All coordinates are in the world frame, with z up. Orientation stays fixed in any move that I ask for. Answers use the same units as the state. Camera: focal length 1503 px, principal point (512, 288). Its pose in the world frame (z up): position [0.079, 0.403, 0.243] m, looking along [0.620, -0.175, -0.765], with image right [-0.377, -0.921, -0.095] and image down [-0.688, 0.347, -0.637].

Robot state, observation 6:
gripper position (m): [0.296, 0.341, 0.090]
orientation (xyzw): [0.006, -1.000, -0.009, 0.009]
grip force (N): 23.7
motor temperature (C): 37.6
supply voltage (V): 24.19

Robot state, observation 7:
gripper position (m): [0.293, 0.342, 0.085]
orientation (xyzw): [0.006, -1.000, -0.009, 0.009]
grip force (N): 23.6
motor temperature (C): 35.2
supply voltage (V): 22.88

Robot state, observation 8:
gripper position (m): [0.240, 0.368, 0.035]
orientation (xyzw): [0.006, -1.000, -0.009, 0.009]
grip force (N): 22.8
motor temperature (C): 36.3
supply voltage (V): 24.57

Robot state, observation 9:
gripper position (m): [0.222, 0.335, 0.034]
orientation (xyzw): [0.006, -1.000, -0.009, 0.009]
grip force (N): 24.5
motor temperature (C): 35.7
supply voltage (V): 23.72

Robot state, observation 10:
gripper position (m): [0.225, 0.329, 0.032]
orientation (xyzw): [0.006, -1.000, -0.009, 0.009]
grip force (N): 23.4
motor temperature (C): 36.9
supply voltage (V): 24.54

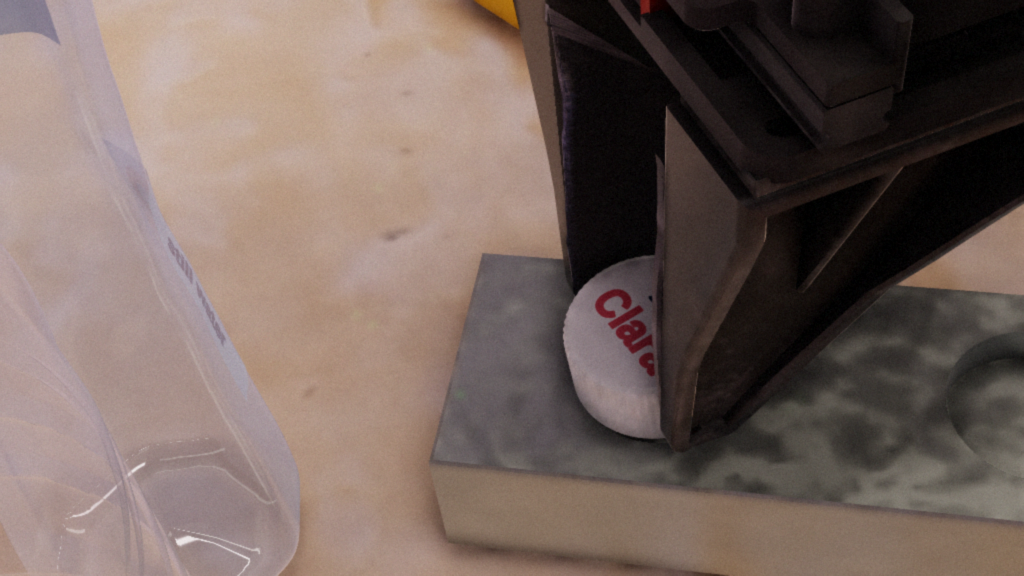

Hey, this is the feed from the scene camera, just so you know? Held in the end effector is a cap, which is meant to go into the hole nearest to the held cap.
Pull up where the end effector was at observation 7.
[0.293, 0.342, 0.085]
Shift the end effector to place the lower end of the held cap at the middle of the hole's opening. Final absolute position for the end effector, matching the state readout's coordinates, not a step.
[0.225, 0.329, 0.030]
